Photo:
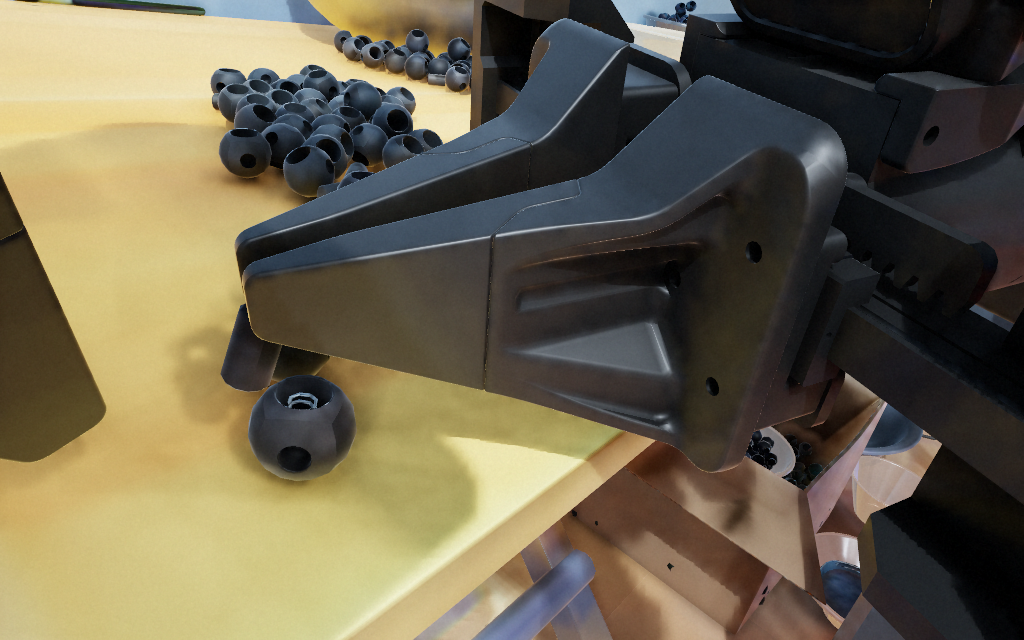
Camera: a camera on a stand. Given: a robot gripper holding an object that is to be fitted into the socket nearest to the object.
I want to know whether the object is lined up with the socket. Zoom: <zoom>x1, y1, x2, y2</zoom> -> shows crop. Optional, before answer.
<zoom>150, 250, 440, 540</zoom>
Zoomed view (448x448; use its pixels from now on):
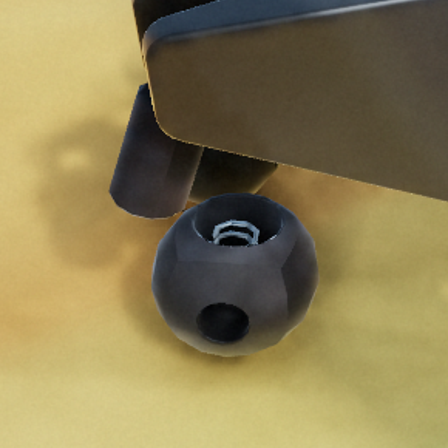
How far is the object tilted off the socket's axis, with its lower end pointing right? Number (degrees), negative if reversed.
-13.9
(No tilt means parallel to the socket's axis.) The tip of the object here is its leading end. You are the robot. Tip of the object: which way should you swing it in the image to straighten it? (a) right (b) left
a
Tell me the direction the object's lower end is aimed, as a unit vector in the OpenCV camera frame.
[-0.40, 0.84, 0.38]
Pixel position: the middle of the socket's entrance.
x=239, y=219
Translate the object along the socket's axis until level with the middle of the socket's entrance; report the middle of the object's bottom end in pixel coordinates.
x=147, y=224
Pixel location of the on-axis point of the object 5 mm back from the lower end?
x=159, y=159
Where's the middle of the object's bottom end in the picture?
x=147, y=198
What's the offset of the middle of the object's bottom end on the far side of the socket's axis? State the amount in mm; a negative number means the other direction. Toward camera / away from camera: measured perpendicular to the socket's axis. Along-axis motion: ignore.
-0.5
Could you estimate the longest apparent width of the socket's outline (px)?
87 px
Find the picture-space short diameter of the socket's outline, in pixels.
49 px
